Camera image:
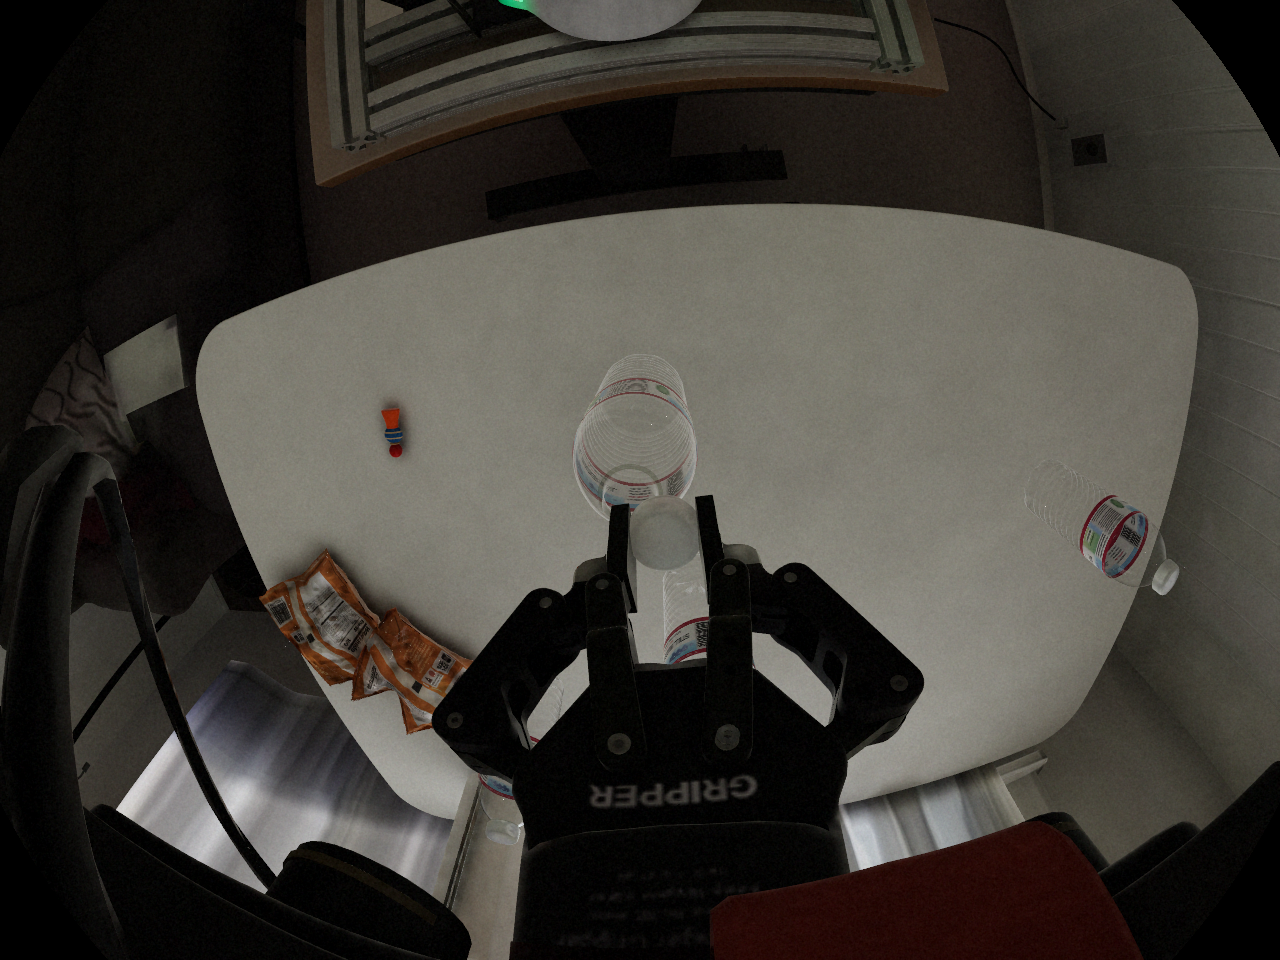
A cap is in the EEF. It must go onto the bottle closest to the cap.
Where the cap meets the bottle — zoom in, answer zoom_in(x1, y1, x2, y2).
zoom_in(570, 430, 790, 650)
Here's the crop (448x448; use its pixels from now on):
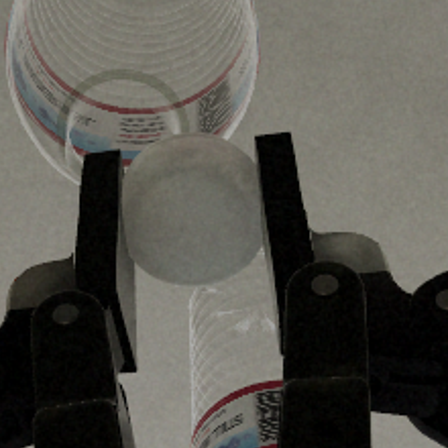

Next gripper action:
Tilt the cap's rear end 6° further from the camera, pivoting on its leading end. Move the cap 14.0 mm to the left and 5.9 mm nearer to the camera. Then guide it straight on.

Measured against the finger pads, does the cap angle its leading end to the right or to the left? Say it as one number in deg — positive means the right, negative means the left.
0

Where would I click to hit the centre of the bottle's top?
(121, 154)

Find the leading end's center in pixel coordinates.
(192, 200)

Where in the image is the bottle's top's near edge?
(120, 101)

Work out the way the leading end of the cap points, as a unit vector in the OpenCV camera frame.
[0.03, -0.29, 0.96]

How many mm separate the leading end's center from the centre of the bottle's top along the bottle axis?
8.2 mm

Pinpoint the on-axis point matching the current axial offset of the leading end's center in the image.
(119, 173)

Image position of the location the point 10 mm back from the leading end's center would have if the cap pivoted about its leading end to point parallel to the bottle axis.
(194, 226)
